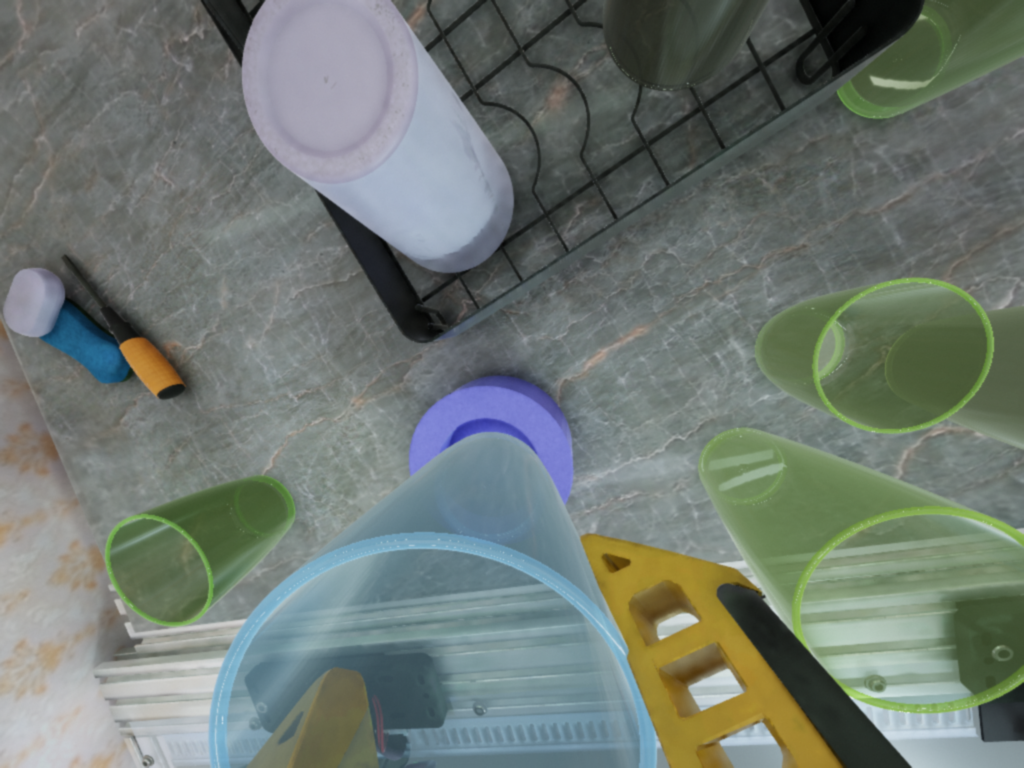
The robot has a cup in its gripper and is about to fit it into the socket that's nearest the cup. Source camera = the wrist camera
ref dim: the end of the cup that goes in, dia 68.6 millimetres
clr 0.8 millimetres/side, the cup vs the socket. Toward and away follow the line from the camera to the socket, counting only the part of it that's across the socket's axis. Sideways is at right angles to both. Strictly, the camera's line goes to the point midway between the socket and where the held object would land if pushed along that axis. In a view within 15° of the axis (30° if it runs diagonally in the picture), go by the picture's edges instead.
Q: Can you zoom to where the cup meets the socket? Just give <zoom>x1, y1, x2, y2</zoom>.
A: <zoom>170, 168, 770, 768</zoom>
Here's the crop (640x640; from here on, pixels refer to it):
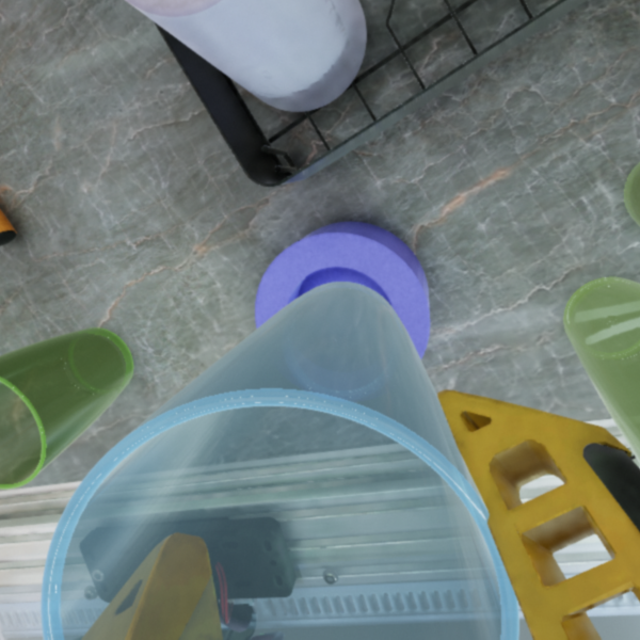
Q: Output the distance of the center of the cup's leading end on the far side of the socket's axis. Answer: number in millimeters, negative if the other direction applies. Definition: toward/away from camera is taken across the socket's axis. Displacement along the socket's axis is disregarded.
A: -9.3
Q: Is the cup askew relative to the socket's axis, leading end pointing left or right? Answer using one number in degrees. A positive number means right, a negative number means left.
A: -4
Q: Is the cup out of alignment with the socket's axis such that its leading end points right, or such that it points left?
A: left
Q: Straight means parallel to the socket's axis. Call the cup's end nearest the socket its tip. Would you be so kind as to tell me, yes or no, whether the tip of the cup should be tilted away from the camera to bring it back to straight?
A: No
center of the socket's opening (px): [339, 320]
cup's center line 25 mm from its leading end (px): [338, 359]
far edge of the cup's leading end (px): [317, 392]
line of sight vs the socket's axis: 26 degrees
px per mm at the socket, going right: 1.6
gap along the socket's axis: 38.3 mm
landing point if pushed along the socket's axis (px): [354, 313]
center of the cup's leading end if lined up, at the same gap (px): [324, 348]
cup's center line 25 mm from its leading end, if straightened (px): [332, 364]
